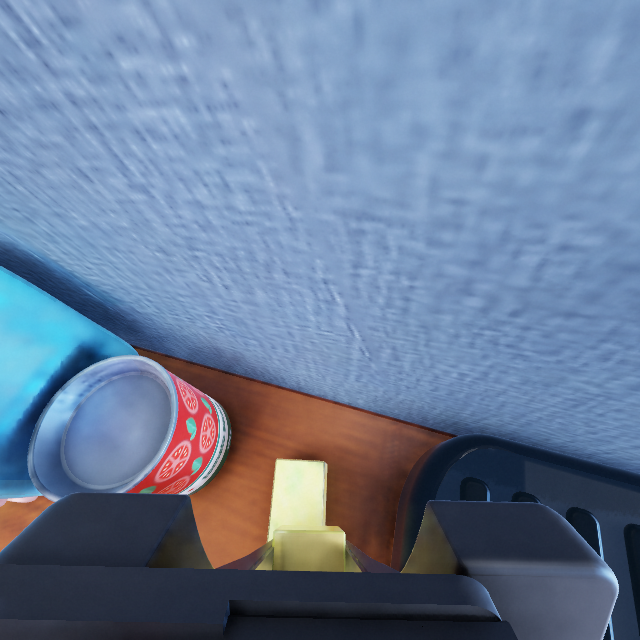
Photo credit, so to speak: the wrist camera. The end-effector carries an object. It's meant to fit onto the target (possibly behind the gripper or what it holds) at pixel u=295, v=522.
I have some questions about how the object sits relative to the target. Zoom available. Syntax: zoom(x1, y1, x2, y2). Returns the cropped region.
zoom(170, 340, 470, 640)
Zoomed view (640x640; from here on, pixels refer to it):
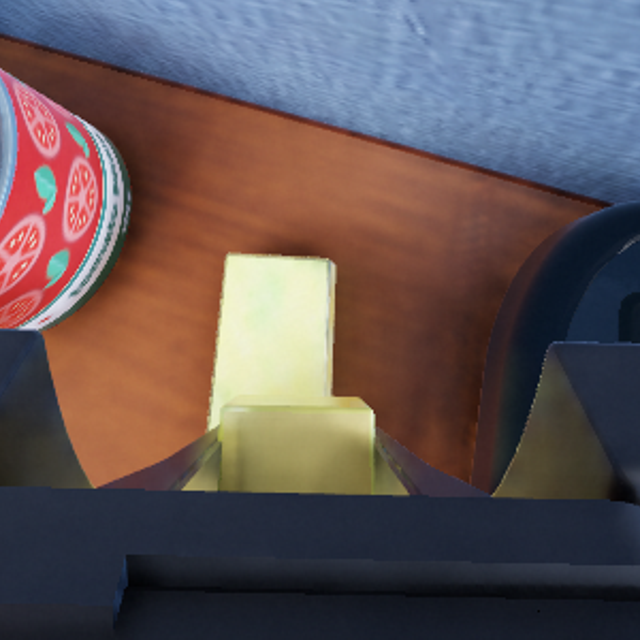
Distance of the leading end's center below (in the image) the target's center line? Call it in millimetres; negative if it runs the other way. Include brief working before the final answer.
Leading end at (296,482), target at (267,389)
Gap along the axis ≈ 17.0 mm
Pushed straight on, it lands at (304,464)
Its miss has a component of 74.2 px down in the image
Scale that way ≈ 5.06 px/mm
Offset = 74.2 / 5.06 = 14.7 mm
=> 14.7
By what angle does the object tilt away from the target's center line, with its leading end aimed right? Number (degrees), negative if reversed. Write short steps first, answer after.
Leading end at (296,482)
10 mm back along its center line: (296,491)
If it were straight, that would be at (291,494)
The difference has a component of 4.7 px right
At about 4.97 px/mm, that's 4.7 / 4.97 = 0.9 mm
Its back end leans asin(0.9 / 10) = 5° that way, so its leading end points left
=> -5
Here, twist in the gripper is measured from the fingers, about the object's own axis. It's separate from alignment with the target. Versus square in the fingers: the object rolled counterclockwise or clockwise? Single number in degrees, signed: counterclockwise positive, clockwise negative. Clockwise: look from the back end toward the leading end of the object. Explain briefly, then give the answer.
Across its leading end, its midline runs from (229,482) to (363,482)
Square in the fingers, that would run from (229,480) to (364,483)
So it's rolled about 1° counterclockwise
=> 1
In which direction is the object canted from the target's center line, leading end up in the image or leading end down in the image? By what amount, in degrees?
down, 3°
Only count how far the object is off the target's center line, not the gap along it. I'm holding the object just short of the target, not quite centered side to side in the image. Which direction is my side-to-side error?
Rightward.
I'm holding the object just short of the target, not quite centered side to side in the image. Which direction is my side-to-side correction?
Leftward.
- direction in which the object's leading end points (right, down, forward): [-0.02, 0.52, 0.85]
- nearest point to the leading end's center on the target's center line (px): (257,398)
